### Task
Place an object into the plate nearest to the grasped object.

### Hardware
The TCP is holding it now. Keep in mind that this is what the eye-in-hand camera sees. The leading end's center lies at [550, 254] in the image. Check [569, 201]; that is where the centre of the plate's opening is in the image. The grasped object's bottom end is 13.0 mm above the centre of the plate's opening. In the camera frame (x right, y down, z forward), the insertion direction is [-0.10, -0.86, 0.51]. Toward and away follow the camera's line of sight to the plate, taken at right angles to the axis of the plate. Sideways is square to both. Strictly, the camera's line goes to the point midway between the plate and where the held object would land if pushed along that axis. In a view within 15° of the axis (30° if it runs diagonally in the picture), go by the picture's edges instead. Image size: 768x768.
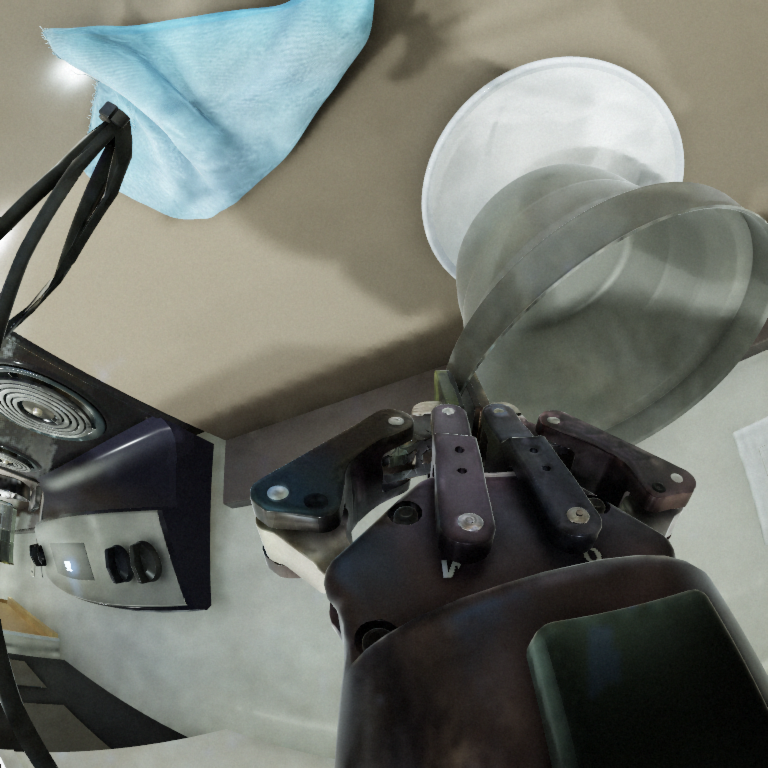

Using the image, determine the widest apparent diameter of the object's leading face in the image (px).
188 px
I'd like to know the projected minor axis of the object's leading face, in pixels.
140 px
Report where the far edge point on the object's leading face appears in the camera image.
[583, 303]
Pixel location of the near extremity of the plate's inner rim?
[491, 90]
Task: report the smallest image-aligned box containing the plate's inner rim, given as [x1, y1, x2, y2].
[429, 64, 680, 298]
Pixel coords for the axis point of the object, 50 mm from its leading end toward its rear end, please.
[585, 301]
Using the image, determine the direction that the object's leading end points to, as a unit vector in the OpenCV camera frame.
[-0.16, -0.78, 0.60]
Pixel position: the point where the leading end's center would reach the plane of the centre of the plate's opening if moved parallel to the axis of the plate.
[543, 243]
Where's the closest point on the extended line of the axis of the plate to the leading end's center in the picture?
[577, 213]
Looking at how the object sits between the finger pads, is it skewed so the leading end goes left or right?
Left
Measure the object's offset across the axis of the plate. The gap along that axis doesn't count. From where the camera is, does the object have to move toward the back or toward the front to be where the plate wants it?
front
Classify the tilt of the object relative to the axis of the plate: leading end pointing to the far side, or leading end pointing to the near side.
Far side
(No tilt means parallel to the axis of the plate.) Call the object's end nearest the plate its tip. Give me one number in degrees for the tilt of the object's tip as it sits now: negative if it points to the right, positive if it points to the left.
+7°
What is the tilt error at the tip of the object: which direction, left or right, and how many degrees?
Left, 7°
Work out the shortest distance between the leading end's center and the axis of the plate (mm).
38.9 mm
